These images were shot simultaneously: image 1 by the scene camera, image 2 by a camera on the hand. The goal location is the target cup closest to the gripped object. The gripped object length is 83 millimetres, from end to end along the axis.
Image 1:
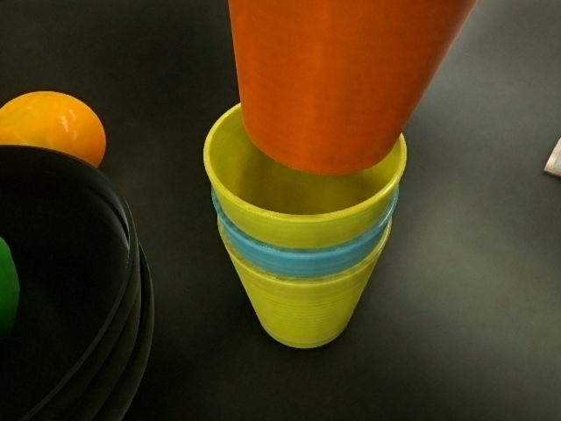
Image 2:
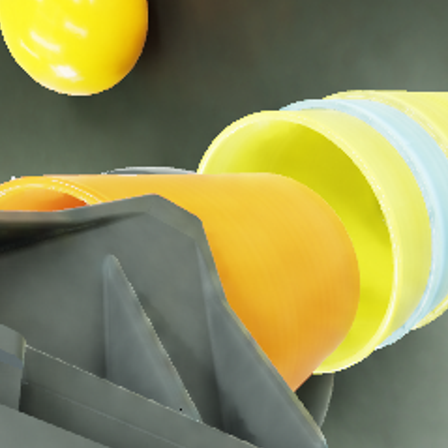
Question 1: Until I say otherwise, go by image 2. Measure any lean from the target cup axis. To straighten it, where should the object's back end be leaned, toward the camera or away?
It should be leaned away from the camera.
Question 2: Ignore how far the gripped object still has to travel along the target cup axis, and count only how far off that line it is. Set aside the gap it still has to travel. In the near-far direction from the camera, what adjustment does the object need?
Move it farther from the camera.
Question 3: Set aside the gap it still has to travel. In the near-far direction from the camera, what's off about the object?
It's too near the camera.
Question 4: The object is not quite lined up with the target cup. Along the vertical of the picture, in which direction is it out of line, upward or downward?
Downward
